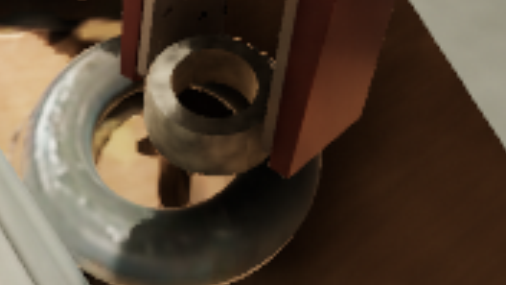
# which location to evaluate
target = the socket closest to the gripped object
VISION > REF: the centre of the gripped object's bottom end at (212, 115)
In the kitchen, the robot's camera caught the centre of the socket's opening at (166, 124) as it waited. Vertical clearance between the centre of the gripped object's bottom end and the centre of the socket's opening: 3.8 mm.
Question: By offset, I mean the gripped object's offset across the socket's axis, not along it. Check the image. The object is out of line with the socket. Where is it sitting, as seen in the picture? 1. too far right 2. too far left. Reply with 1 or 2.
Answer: 1
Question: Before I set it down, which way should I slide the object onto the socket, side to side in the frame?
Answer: Left
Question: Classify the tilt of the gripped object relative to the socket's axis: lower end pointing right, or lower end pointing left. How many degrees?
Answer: 3 degrees left
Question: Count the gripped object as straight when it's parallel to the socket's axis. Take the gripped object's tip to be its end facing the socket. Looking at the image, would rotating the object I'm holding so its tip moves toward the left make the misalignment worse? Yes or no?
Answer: Yes
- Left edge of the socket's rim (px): (70, 129)
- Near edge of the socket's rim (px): (171, 214)
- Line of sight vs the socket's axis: 37 degrees
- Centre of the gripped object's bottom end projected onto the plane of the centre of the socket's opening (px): (212, 129)
